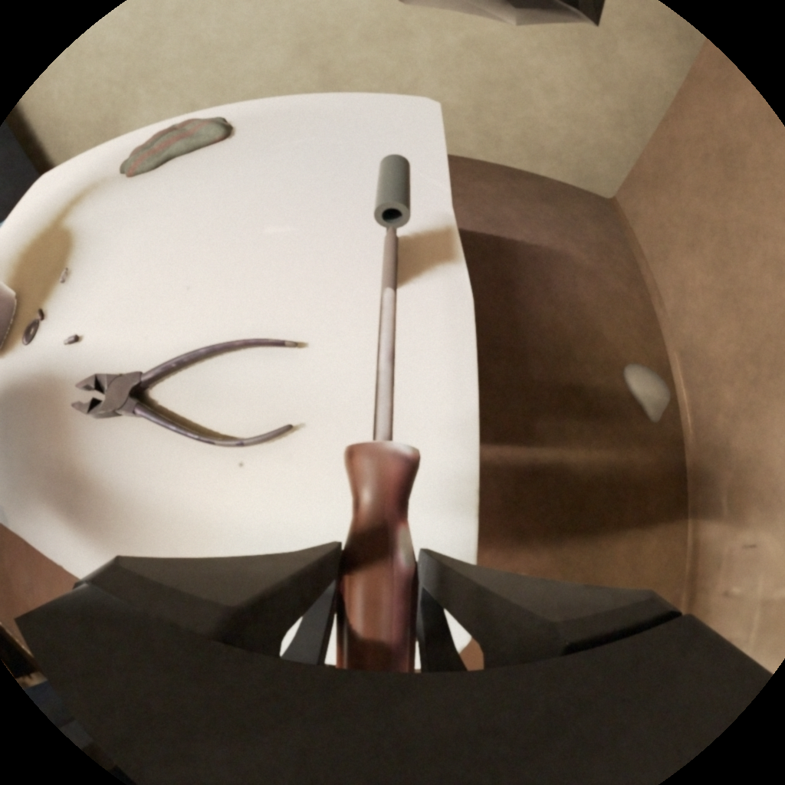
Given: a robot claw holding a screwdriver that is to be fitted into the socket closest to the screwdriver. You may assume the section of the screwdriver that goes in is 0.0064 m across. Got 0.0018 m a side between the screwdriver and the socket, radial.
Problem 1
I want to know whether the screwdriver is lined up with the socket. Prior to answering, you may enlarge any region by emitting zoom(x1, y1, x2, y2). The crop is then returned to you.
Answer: zoom(330, 180, 440, 290)
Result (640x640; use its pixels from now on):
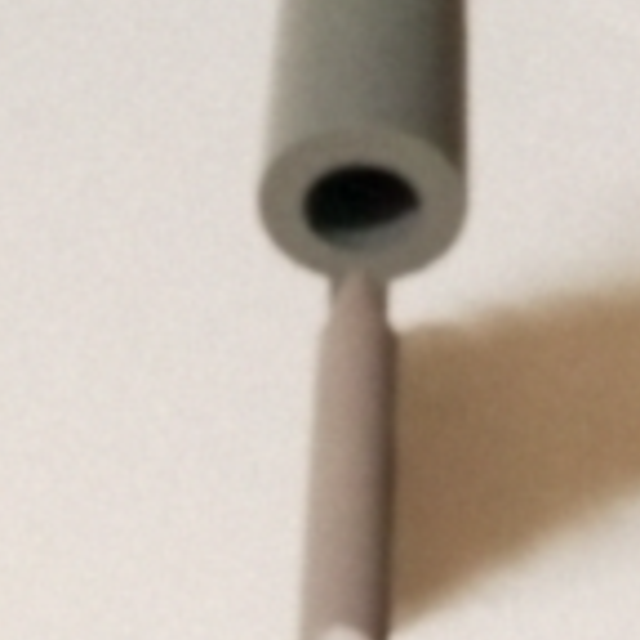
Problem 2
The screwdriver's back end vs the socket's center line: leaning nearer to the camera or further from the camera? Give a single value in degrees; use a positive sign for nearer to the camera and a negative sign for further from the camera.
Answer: 2
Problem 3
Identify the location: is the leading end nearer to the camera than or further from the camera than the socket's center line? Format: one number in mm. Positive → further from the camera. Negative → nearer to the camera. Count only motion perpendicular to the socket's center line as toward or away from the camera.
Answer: -3.7
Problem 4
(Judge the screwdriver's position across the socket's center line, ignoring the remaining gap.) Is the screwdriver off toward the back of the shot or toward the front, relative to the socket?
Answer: Toward the front
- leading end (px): (360, 277)
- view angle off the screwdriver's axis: 40°
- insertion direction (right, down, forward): [0.03, -0.94, 0.34]
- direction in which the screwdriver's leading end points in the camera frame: [0.03, -0.93, 0.36]
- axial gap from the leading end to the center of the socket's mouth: 13.2 mm
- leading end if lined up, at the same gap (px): (357, 311)
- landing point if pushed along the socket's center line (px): (365, 175)
